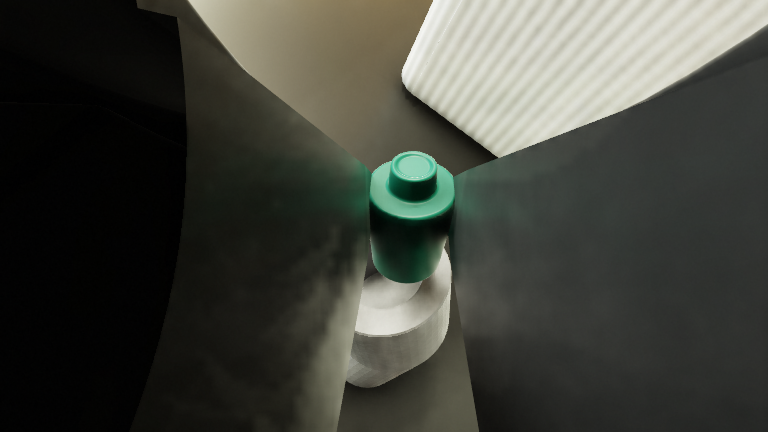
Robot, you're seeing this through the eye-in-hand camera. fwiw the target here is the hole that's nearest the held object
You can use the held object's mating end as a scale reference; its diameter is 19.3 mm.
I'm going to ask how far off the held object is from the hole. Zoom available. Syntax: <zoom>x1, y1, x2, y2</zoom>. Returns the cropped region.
<zoom>280, 110, 500, 330</zoom>
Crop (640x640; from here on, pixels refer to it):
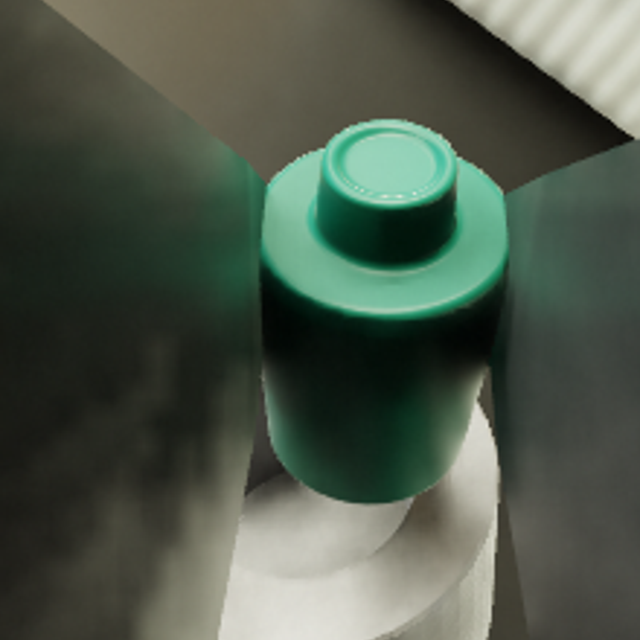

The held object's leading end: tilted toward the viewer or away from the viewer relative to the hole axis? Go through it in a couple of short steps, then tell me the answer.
If it were straight, the held object would be seen about 33° from end-on
It's seen about 38° from end-on
Its rear end leans 38 - 33 = 5° away from the viewer, so its leading end points toward the viewer
=> Toward

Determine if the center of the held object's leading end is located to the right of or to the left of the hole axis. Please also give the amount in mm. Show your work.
Leading end at (366, 426), hole at (300, 468)
Gap along the axis ≈ 7.5 mm
Pushed straight in, it lands at (371, 470)
Its miss has a component of 70.2 px to the right
Scale that way ≈ 10.9 px/mm
Offset = 70.2 / 10.9 = 6.4 mm
=> Right, 6.4 mm

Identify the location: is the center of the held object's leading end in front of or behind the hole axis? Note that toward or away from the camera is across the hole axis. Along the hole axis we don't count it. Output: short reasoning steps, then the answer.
Leading end at (366, 426), hole at (300, 468)
Gap along the axis ≈ 7.5 mm
Pushed straight in, it lands at (371, 470)
Its miss has a component of 12.1 px toward the viewer
Scale that way ≈ 9.46 px/mm
Offset = 12.1 / 9.46 = 1.3 mm
=> In front

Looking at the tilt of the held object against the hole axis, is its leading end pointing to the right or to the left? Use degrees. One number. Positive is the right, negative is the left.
-6

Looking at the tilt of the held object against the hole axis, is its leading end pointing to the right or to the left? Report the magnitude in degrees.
Left, 6 deg

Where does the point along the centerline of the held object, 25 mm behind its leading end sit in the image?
(380, 209)

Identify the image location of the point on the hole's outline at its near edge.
(314, 577)

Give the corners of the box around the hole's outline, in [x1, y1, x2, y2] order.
[184, 371, 418, 578]

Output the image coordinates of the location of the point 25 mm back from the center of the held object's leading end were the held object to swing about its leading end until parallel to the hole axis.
(346, 234)
